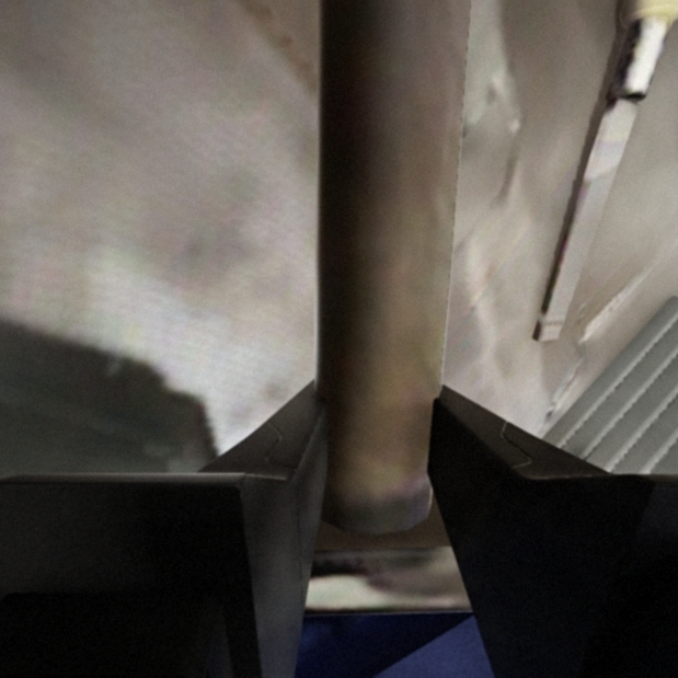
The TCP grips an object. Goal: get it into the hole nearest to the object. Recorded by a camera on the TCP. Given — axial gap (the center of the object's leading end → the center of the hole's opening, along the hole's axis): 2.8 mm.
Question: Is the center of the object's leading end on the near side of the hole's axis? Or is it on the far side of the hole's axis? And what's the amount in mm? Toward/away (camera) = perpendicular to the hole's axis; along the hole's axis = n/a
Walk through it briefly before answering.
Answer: Leading end at (389, 573), hole at (390, 594)
Gap along the axis ≈ 2.8 mm
Pushed straight in, it lands at (389, 580)
Its miss has a component of 13.8 px to the far side
Scale that way ≈ 3.25 px/mm
Offset = 13.8 / 3.25 = 4.2 mm
Final answer: 4.2 mm to the far side

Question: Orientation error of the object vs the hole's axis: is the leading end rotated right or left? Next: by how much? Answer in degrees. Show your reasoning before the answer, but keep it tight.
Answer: Leading end at (389, 573)
50 mm back along its center line: (395, 438)
If it were straight, that would be at (391, 440)
The difference has a component of 3.9 px right
At about 3.79 px/mm, that's 3.9 / 3.79 = 1.0 mm
Its back end leans asin(1.0 / 50) = 1° that way, so its leading end points left
Final answer: 1 deg left

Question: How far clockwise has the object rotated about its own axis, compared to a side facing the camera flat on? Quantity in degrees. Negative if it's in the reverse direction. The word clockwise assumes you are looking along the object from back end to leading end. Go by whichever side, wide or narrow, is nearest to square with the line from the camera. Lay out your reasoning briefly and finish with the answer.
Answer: Across its leading end, its midline runs from (293, 576) to (484, 571)
Square to the camera, that would run from (297, 559) to (490, 589)
So it's rolled about 11° counterclockwise
Final answer: -11

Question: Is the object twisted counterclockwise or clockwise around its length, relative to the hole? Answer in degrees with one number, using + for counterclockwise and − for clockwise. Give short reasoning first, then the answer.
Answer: Across its leading end, its midline runs from (293, 576) to (484, 571)
Matched to the hole, that would run from (298, 617) to (463, 538)
So it's rolled about 23° clockwise
Final answer: -23

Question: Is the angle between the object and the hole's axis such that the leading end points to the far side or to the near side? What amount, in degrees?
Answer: 1 deg to the near side

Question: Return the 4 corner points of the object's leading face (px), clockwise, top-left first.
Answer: (297, 540), (470, 536), (502, 614), (289, 620)

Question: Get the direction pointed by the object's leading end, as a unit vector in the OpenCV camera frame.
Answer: [0.01, 0.95, 0.32]
